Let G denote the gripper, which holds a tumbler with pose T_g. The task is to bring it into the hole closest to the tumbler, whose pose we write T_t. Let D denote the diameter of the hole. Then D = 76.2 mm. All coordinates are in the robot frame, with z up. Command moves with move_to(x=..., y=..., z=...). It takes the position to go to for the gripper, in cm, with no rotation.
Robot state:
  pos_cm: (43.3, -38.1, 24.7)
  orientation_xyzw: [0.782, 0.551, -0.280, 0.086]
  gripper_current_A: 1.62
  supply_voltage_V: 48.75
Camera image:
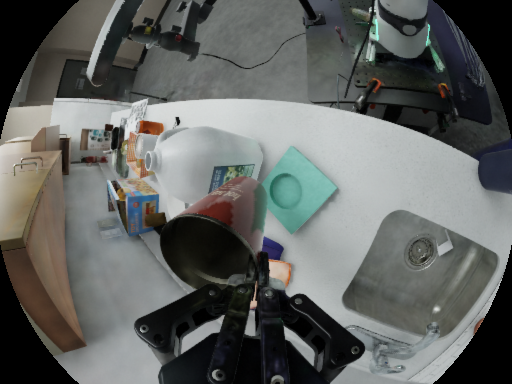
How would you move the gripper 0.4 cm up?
move_to(x=43.3, y=-38.1, z=25.1)
